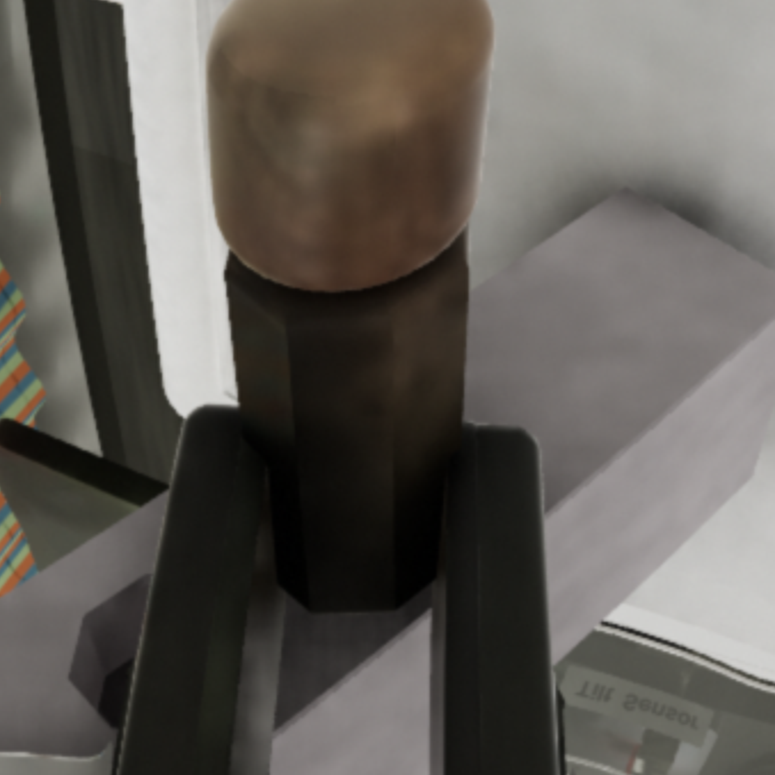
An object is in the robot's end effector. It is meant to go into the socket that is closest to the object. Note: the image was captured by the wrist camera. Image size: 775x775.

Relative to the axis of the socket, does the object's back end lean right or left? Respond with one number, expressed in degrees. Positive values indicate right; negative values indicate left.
-1
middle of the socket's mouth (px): (165, 649)
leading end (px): (360, 548)
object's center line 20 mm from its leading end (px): (348, 366)
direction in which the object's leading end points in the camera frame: [-0.06, 0.81, 0.58]
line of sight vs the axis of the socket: 33 degrees
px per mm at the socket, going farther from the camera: 10.2
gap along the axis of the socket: 11.6 mm
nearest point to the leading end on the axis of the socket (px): (144, 569)
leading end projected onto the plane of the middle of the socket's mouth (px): (364, 629)
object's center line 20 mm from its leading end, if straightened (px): (354, 366)
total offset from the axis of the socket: 16.5 mm
